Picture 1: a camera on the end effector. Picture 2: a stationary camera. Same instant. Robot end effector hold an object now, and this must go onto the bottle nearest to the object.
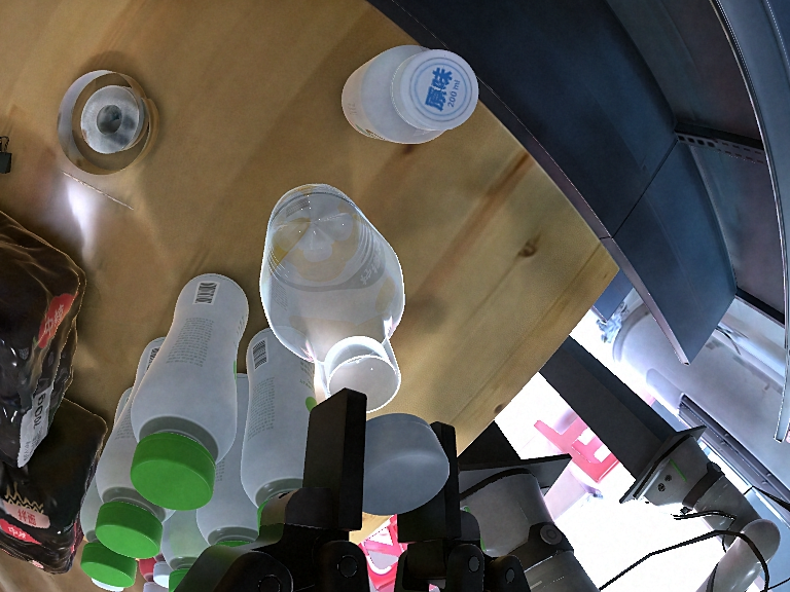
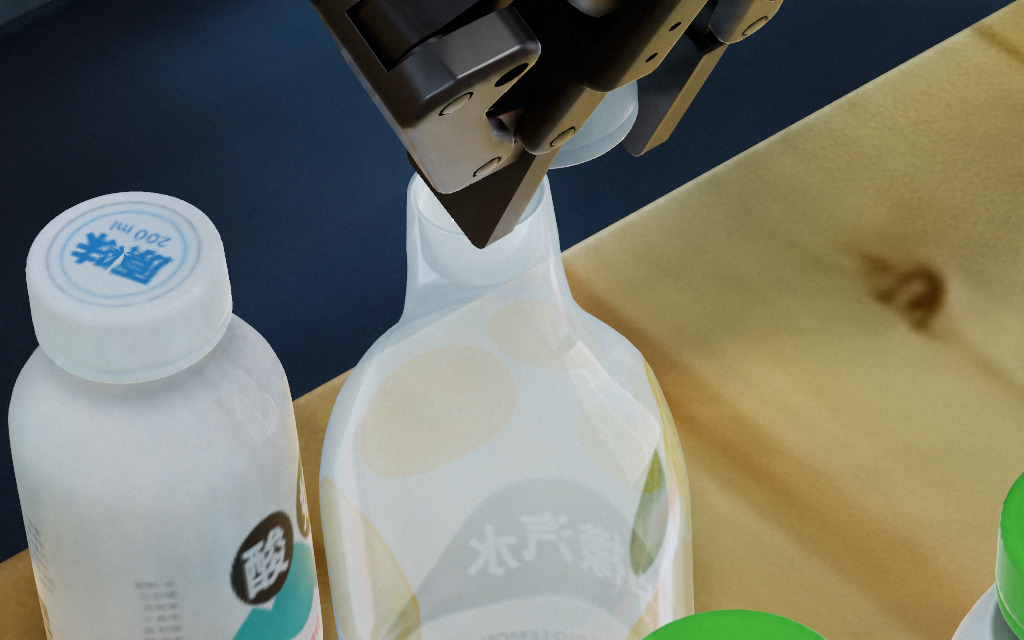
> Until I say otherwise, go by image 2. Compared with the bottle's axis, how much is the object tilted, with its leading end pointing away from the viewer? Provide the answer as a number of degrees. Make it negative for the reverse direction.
-2
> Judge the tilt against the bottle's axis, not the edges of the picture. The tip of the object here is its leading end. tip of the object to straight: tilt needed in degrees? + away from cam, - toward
+2°
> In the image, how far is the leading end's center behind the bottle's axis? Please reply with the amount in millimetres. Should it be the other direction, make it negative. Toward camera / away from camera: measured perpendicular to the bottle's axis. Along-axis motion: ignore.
-0.9
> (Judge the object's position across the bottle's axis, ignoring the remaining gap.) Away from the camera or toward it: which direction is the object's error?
Toward the camera.
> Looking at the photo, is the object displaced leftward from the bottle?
No
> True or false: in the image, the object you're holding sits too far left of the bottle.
False
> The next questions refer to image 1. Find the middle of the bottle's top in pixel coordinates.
(363, 385)
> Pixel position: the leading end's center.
(386, 450)
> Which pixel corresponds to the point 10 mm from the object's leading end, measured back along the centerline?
(396, 474)
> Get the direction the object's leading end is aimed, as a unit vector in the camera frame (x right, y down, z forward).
[-0.29, -0.39, 0.87]
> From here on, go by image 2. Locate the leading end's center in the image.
(549, 113)
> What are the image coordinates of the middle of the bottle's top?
(478, 191)
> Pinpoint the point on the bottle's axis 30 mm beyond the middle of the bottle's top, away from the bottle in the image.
(466, 56)
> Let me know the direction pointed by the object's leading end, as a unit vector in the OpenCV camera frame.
[0.09, 0.75, 0.66]
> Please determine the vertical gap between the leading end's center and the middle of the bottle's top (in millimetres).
16.9
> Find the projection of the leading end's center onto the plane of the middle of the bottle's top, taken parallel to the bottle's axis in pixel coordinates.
(554, 188)
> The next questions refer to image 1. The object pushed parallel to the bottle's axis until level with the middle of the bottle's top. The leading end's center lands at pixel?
(373, 413)
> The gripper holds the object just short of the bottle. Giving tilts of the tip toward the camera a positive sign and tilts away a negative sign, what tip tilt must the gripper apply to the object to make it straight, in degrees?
+2°
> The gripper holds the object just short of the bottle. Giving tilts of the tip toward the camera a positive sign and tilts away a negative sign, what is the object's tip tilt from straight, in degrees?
-2°
